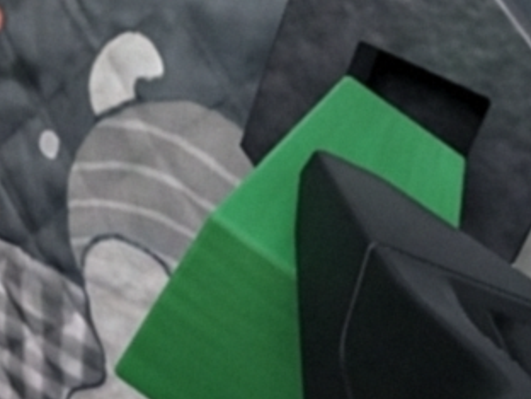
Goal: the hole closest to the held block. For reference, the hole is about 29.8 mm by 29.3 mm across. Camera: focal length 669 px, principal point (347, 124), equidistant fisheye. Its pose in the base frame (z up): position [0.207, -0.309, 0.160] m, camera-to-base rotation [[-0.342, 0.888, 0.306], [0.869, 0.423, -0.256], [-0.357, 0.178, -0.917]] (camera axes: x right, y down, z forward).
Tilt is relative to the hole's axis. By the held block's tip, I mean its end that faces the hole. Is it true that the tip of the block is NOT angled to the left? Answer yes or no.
no
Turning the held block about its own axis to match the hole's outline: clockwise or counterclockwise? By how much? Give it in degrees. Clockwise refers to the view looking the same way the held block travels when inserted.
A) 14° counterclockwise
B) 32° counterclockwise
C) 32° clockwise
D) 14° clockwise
A
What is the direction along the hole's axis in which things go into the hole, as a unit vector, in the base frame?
[0.00, 0.00, -1.00]
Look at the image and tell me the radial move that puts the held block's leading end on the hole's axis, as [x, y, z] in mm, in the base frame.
[-7.0, 1.2, 0.0]
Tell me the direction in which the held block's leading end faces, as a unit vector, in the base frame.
[-0.01, -0.19, -0.98]
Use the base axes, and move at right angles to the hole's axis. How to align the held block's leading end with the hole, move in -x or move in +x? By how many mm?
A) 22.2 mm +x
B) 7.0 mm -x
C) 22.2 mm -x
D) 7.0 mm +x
B
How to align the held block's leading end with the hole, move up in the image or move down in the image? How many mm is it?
Up, 6.1 mm
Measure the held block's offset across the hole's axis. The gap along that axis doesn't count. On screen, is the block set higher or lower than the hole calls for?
lower
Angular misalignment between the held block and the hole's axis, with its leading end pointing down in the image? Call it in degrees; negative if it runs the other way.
-5
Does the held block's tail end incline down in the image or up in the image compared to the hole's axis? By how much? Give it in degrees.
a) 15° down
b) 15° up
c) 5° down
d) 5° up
c
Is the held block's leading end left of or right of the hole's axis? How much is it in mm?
Left, 3.7 mm
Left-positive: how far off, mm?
3.7 mm
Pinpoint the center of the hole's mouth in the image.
(397, 134)
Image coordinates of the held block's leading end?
(367, 170)
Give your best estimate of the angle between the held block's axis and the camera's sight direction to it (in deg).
22°
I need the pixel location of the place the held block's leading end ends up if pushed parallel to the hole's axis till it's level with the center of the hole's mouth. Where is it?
(380, 161)
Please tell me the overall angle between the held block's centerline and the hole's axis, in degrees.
11°
